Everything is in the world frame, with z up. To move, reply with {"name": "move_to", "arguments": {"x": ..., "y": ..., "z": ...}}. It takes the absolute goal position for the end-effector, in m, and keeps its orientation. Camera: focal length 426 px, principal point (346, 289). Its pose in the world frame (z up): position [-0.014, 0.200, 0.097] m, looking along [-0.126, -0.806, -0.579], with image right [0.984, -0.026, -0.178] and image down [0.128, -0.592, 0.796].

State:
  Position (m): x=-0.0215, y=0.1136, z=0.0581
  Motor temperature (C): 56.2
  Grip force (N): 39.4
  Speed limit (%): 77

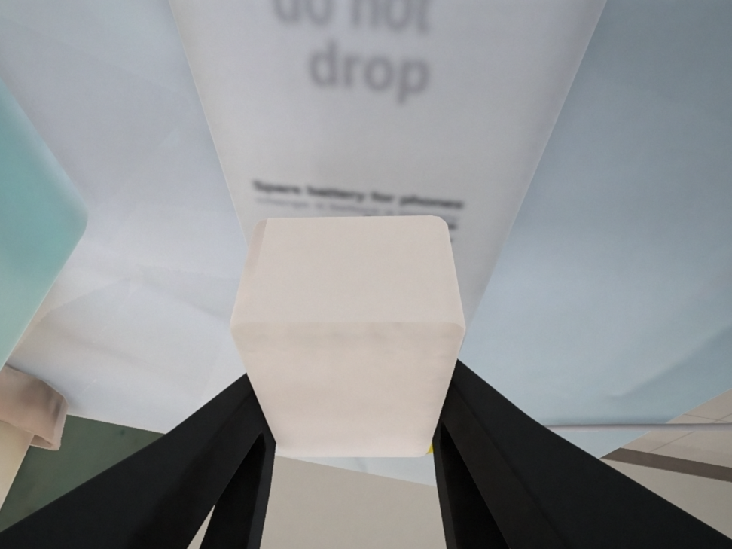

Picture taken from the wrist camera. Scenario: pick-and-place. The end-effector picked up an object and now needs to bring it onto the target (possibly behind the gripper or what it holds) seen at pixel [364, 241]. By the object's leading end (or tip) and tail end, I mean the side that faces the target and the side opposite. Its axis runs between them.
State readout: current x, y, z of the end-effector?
x=-0.0215, y=0.1136, z=0.0581
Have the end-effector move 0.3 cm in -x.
{"name": "move_to", "arguments": {"x": -0.0245, "y": 0.1136, "z": 0.0581}}
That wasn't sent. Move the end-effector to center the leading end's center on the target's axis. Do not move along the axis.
{"name": "move_to", "arguments": {"x": -0.0218, "y": 0.1131, "z": 0.0581}}
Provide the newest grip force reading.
39.4 N
